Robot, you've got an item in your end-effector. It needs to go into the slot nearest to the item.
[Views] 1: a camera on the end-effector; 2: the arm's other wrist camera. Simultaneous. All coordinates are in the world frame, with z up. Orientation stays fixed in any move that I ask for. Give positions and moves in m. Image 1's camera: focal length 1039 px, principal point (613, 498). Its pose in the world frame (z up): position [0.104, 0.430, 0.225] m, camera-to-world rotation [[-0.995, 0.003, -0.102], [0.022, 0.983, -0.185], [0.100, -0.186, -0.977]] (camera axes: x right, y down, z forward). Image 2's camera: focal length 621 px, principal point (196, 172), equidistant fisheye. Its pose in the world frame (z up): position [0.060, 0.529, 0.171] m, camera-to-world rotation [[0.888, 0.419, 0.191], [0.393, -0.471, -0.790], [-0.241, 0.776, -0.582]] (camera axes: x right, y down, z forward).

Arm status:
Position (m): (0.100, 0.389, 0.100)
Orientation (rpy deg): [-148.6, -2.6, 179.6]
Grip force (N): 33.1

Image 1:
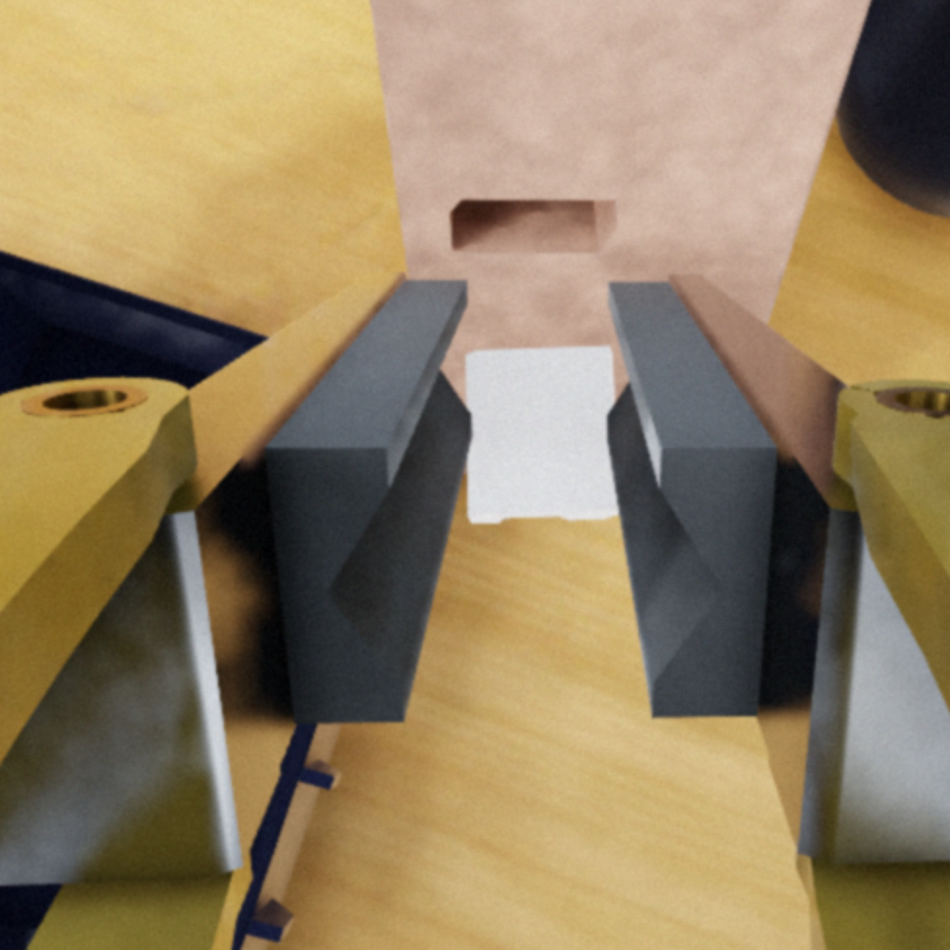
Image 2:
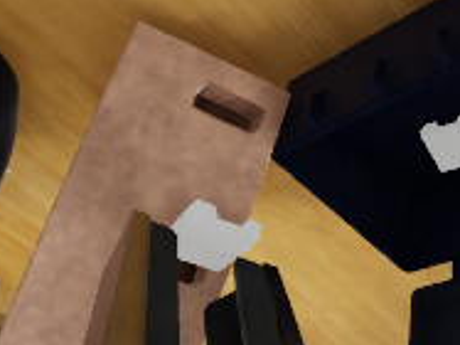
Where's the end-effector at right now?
(0.100, 0.389, 0.100)

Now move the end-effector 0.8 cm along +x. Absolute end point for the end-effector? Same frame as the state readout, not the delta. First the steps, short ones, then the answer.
Now at (0.100, 0.389, 0.100)
Move by (0.008, 0.000, 0.000)
x: 0.100 + 0.008 = 0.108
y: 0.389 + 0.000 = 0.389
z: 0.100 + 0.000 = 0.100
Answer: (0.108, 0.389, 0.100)

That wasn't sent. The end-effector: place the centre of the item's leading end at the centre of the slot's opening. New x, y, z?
(0.100, 0.367, 0.093)
